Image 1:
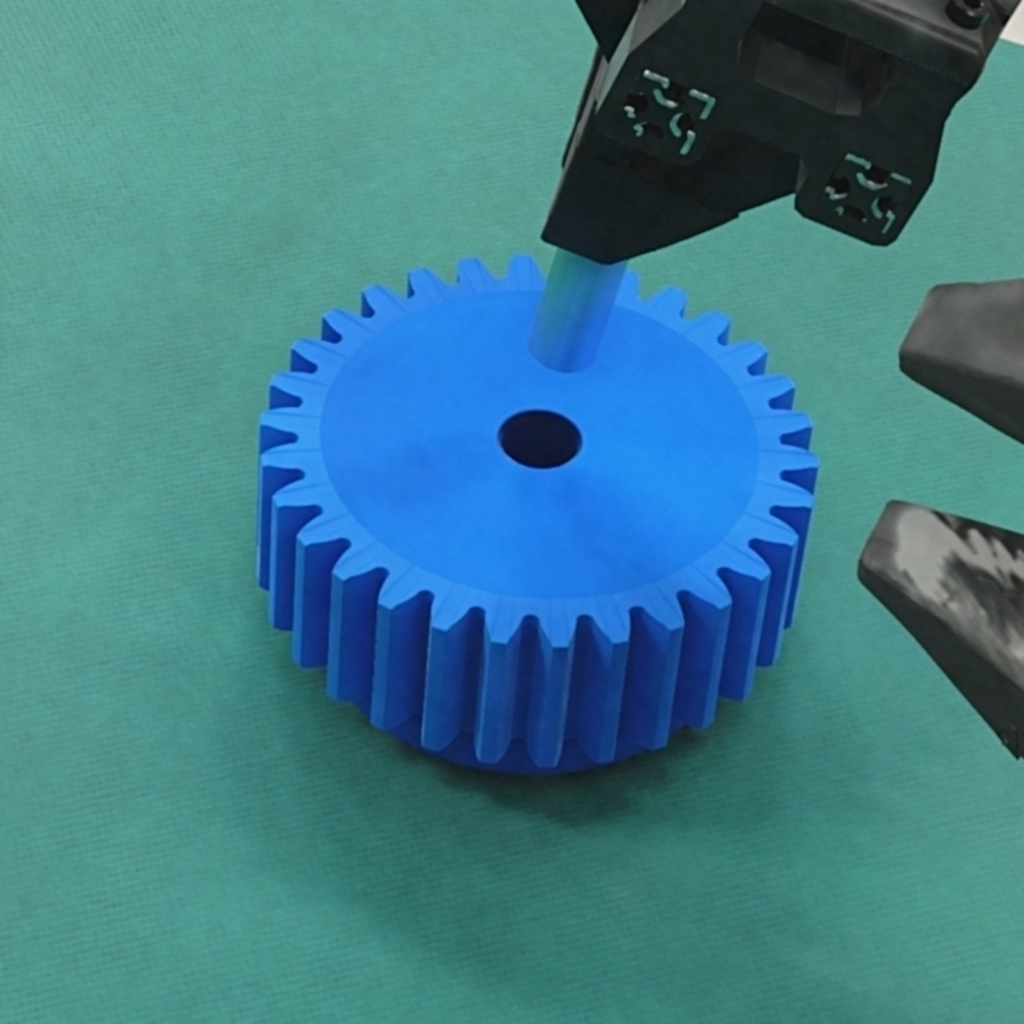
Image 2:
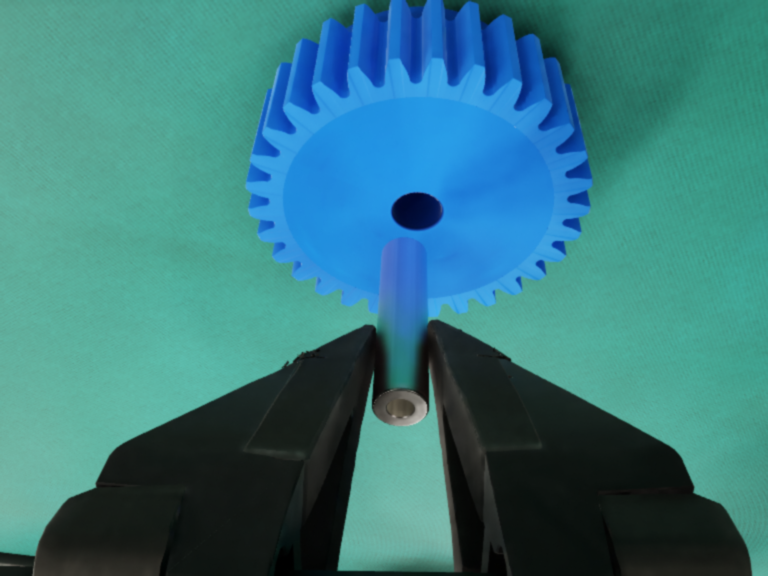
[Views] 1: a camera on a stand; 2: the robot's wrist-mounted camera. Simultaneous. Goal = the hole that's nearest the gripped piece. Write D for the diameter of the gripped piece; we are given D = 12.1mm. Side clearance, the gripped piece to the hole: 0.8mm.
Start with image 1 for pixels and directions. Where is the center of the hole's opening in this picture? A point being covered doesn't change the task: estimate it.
[540, 438]
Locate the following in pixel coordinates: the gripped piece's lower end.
[561, 348]
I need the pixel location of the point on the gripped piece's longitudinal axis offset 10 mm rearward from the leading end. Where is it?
[575, 307]
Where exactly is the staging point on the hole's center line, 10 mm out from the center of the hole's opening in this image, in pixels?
[544, 397]
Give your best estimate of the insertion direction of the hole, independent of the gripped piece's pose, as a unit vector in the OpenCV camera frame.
[-0.07, 0.70, 0.71]
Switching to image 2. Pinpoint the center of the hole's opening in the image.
[417, 212]
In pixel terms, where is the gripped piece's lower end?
[404, 254]
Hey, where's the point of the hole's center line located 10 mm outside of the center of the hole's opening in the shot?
[417, 236]
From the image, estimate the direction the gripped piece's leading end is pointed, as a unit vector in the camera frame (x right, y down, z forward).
[0.04, -0.64, 0.77]
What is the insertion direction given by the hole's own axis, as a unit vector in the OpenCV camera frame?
[0.03, -0.75, 0.66]
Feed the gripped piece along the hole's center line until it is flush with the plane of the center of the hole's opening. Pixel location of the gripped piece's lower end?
[405, 207]
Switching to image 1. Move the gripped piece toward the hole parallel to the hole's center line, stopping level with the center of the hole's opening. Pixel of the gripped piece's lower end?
[553, 426]
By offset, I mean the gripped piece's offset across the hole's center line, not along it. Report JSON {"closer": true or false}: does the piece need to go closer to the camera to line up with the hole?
{"closer": true}
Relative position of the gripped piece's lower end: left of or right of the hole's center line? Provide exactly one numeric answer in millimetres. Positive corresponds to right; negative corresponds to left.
+2.1
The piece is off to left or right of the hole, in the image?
Right
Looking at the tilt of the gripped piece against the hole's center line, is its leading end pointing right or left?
left
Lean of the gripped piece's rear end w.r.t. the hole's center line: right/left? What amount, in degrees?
9° right
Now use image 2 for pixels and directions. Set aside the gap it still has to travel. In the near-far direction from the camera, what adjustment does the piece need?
Move it farther from the camera.
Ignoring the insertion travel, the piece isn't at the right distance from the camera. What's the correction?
Move it farther from the camera.
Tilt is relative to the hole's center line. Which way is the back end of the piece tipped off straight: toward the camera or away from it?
The back end is tipped toward the camera.
